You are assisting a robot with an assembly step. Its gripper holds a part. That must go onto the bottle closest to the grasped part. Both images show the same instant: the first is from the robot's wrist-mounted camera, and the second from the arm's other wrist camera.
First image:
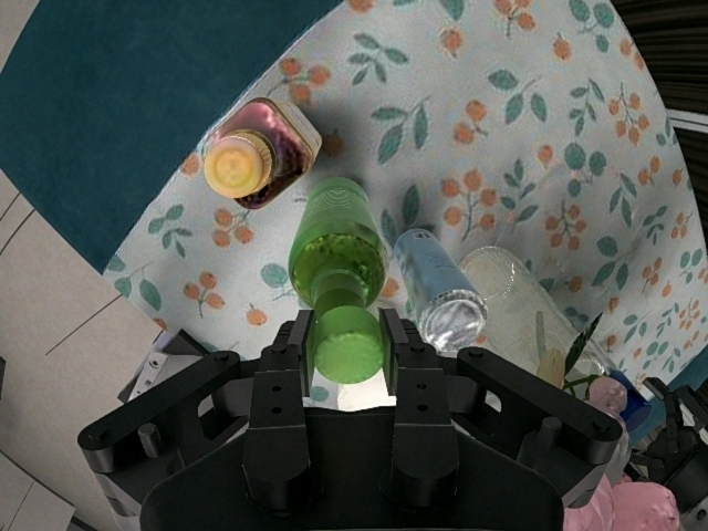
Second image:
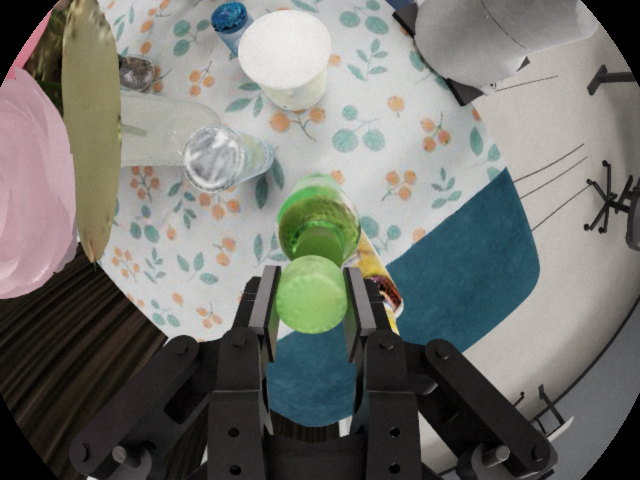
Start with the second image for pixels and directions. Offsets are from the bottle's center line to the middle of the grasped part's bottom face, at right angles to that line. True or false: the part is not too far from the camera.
False
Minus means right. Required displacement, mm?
-3.2 mm
